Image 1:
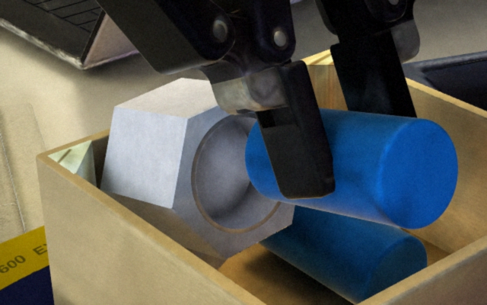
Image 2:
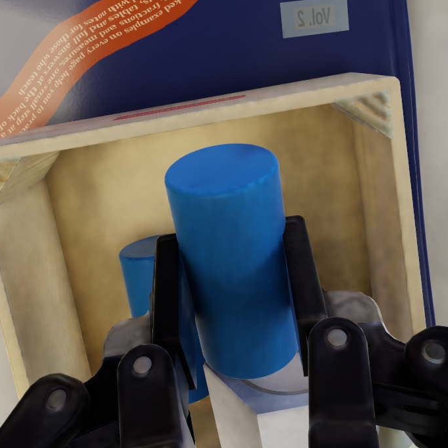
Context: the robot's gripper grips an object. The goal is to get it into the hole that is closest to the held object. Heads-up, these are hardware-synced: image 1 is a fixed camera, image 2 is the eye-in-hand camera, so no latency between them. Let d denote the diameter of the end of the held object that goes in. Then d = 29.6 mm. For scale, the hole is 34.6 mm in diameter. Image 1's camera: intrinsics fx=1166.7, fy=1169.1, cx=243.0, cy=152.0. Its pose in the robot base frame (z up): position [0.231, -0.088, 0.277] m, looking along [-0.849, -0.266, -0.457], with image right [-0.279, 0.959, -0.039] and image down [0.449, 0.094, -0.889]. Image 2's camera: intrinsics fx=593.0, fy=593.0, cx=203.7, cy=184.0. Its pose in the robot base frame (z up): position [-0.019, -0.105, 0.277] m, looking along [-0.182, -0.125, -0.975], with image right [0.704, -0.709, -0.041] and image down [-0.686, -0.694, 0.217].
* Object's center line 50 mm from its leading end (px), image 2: [225, 200]
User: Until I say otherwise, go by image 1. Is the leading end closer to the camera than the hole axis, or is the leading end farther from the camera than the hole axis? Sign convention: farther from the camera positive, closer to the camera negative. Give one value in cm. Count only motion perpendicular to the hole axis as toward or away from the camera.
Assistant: 0.8
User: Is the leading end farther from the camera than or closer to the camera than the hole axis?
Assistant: Farther
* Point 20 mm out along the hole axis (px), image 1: [281, 181]
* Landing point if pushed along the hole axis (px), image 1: [267, 149]
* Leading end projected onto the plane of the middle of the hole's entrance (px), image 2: [254, 362]
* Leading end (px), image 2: [250, 343]
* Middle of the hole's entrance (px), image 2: [288, 348]
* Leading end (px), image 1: [282, 152]
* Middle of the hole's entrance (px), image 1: [241, 173]
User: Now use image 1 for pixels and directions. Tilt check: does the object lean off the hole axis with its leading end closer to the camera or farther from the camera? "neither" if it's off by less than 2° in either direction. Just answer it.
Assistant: neither
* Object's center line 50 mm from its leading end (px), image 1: [394, 170]
